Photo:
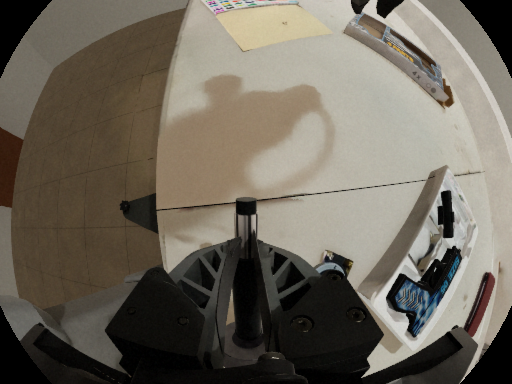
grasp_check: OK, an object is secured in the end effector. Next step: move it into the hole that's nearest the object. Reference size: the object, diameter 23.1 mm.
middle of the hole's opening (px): [248, 337]
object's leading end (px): [248, 331]
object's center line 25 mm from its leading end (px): [248, 312]
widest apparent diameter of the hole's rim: 32 px
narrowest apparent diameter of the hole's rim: 21 px
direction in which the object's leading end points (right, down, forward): [0.00, 0.98, 0.18]
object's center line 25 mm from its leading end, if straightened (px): [247, 310]
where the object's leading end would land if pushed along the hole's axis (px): [248, 337]
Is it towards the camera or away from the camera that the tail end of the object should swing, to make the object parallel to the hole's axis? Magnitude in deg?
7 deg away
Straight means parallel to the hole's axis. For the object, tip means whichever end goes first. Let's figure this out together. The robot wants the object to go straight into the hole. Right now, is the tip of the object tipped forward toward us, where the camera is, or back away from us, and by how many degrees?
Back away from us, 7 degrees.
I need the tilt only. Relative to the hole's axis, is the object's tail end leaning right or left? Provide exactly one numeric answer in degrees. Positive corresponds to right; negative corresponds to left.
1
